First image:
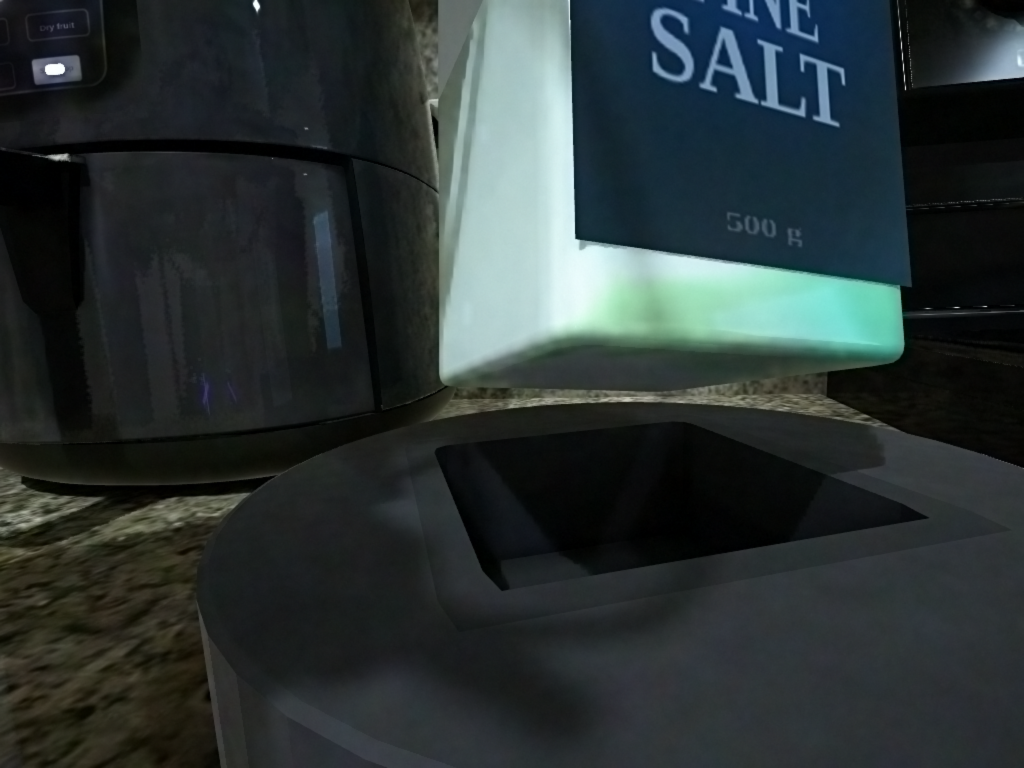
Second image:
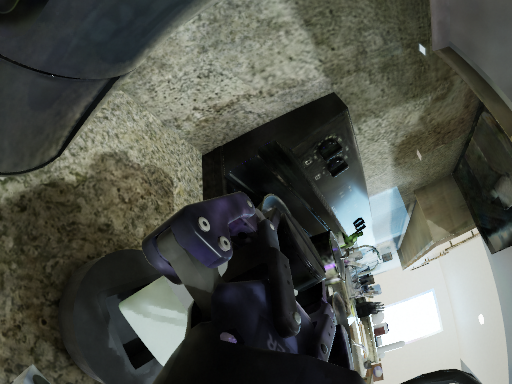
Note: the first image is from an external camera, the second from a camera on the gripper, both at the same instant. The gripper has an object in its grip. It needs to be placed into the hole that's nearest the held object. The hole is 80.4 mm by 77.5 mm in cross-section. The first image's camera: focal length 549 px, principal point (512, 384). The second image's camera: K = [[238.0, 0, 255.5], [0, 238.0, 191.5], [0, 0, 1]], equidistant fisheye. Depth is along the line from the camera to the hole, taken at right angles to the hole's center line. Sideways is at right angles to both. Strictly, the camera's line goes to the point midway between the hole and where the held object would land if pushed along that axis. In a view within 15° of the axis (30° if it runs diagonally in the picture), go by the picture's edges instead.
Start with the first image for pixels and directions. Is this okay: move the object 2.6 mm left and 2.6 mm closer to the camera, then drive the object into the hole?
No. Swing the object's tail end 14.6° closer to the camera, pivoting on its leading end. Roll it 8.2° clockwise, as seen from its tail end. Then make that move, and push it straight in.
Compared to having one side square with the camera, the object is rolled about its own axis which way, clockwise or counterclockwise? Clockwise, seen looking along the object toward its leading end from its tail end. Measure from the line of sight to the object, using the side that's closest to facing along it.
counterclockwise
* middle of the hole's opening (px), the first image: (623, 473)
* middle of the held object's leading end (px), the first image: (634, 376)
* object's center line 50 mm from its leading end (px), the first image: (627, 160)
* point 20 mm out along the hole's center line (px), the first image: (622, 385)
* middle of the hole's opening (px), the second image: (145, 323)
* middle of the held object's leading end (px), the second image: (159, 320)
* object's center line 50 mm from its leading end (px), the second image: (191, 306)
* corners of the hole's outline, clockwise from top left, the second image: (103, 298), (157, 279), (181, 340), (134, 370)
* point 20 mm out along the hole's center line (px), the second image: (157, 323)
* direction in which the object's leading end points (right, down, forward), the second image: [-0.80, 0.56, 0.22]
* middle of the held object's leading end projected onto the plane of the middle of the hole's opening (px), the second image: (147, 320)
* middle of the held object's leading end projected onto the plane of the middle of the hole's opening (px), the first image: (635, 469)
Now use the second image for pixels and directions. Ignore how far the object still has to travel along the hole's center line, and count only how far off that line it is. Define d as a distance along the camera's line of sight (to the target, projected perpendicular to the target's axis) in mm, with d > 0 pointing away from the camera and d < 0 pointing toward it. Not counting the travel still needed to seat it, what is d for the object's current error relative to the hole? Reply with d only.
2.8
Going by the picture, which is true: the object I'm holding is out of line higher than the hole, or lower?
higher
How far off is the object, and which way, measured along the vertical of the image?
2.4 mm toward the top
